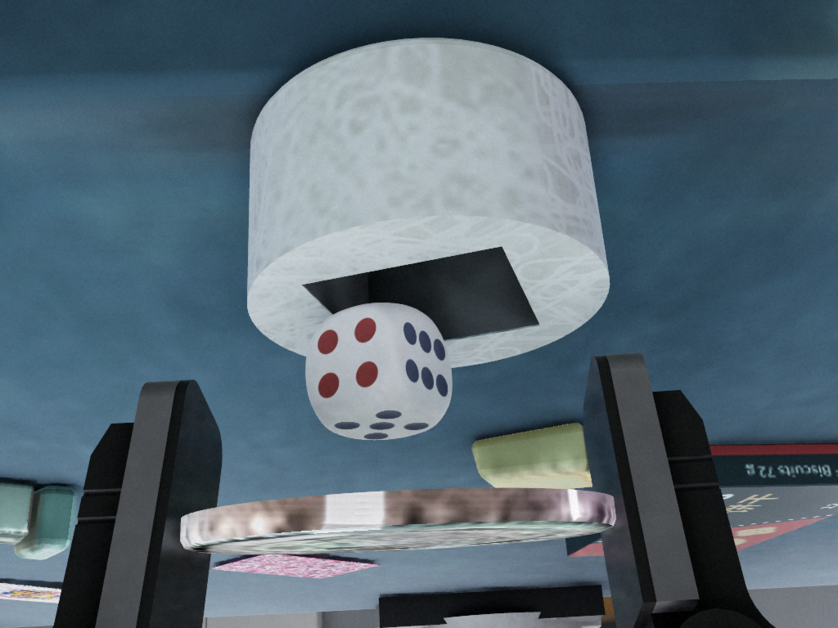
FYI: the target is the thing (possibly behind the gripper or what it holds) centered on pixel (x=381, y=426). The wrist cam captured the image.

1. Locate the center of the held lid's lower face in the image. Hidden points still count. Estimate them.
(399, 512)
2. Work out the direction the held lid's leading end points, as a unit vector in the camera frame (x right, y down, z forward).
[-0.05, -0.96, 0.29]
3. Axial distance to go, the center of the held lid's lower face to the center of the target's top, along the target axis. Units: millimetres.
15.0 mm
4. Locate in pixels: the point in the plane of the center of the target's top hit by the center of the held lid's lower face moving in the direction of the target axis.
(394, 411)
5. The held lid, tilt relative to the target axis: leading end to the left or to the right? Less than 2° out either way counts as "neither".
neither
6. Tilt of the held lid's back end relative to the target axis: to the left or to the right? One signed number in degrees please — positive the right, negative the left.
-0.3
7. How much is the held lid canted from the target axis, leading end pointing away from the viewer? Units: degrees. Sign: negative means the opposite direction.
-7.5
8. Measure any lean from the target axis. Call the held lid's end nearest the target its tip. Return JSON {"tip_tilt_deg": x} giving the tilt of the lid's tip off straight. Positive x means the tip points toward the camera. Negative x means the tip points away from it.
{"tip_tilt_deg": 7.5}
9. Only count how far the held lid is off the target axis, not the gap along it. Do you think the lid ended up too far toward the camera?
Yes
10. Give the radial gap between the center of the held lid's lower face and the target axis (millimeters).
7.2 mm
